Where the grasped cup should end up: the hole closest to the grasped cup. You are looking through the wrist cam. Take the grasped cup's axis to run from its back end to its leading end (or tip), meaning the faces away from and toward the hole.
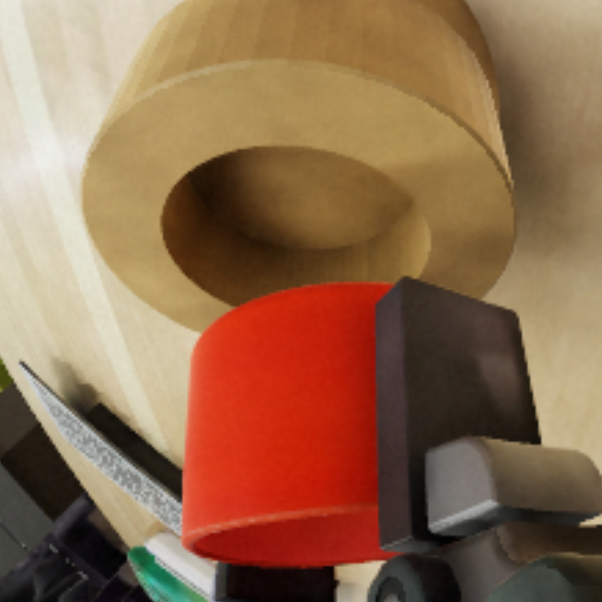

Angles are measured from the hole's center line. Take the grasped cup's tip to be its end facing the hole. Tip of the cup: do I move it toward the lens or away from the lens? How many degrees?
Away from the lens, 3.5°
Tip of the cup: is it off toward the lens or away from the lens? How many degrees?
Toward the lens, 3.5°
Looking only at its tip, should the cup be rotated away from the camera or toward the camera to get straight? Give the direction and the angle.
Away from the camera, 3.5°
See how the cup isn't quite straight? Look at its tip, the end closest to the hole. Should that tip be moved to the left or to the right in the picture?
Right
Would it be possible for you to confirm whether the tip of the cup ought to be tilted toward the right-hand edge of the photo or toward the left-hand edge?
It ought to be tilted toward the right-hand edge.
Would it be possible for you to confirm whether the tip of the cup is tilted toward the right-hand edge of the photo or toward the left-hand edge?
It is tilted toward the left-hand edge.
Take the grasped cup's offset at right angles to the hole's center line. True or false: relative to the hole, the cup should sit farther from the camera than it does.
False
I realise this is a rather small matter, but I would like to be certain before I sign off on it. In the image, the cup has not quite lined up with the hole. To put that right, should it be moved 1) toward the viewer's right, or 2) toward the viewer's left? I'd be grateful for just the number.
2
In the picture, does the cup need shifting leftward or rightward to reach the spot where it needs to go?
It needs shifting leftward.
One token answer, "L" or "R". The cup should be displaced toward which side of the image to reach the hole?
L
